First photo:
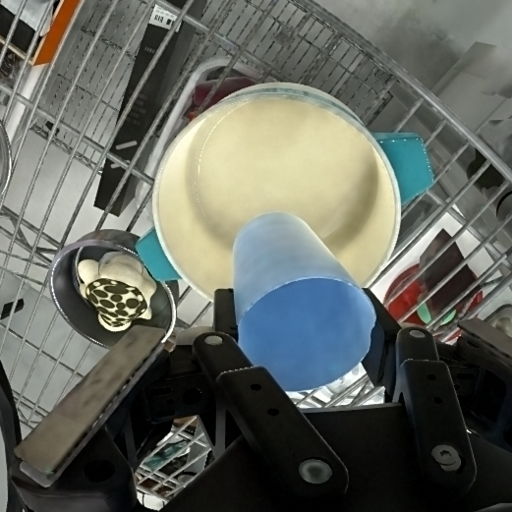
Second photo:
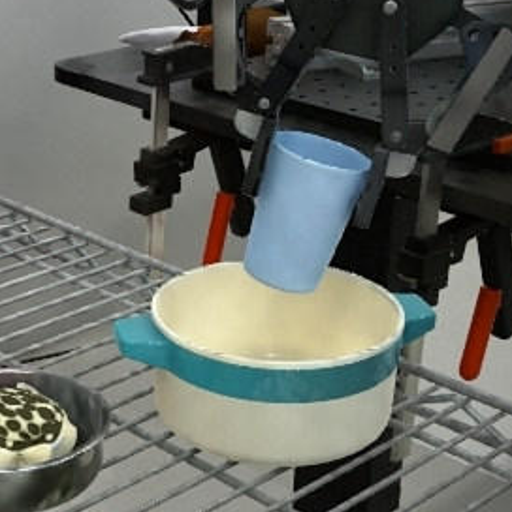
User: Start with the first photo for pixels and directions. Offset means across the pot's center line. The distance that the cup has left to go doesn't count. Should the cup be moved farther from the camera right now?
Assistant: No

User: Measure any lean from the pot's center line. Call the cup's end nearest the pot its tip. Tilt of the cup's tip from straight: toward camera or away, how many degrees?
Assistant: Away, 5.1°

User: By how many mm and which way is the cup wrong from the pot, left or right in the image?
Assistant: 2 mm right

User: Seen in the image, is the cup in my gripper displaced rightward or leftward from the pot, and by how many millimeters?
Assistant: Rightward, 2 mm

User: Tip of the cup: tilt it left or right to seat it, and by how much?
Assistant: Right by 13.3°

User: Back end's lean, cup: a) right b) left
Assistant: a
